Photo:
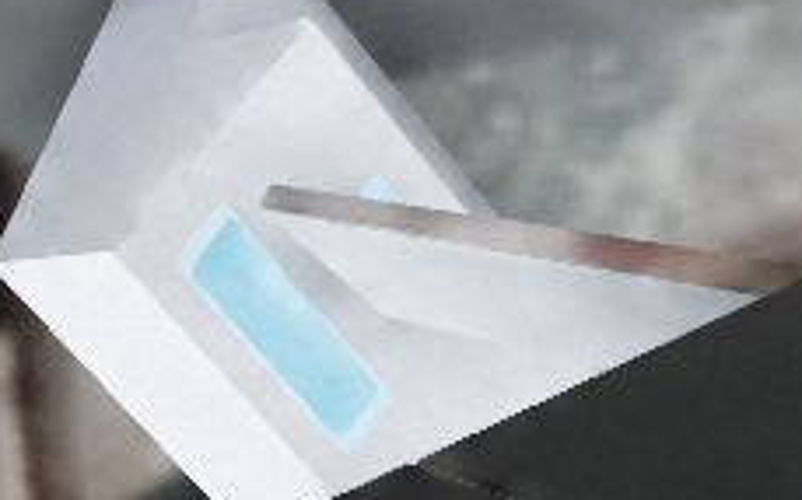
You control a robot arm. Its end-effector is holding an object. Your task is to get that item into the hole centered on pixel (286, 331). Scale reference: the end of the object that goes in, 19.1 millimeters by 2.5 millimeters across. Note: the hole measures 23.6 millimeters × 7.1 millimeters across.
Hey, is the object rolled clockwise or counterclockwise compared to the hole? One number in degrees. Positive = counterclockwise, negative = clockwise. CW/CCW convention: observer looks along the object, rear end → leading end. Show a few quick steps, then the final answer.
Across its leading end, its midline runs from (317, 262) to (331, 240)
Matched to the hole, that would run from (315, 261) to (332, 242)
So it's rolled about 11° counterclockwise
So: +11
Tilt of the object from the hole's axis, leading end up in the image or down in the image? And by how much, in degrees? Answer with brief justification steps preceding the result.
Leading end at (324, 251)
30 mm back along its center line: (524, 293)
If it were straight, that would be at (538, 233)
The difference has a component of 59.6 px down in the image
At about 12.34 px/mm, that's 59.6 / 12.34 = 4.8 mm
Its rear end leans asin(4.8 / 30) = 9° that way, so its leading end points up in the image
So: Up, 9°
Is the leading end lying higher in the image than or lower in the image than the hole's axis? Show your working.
Leading end at (324, 251), hole at (286, 331)
Gap along the axis ≈ 7.1 mm
Pushed straight in, it lands at (280, 255)
Its miss has a component of 76.4 px up in the image
Scale that way ≈ 10.58 px/mm
Offset = 76.4 / 10.58 = 7.2 mm
So: Higher
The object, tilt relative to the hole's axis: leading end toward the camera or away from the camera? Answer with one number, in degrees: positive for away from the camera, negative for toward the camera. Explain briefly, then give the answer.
If it were straight, the object would be seen about 35° from end-on
It's seen about 33° from end-on
Its rear end leans 35 - 33 = 2° toward the camera, so its leading end points away from the camera
So: +2
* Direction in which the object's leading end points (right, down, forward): [-0.59, -0.08, 0.80]
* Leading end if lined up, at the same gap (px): (330, 329)
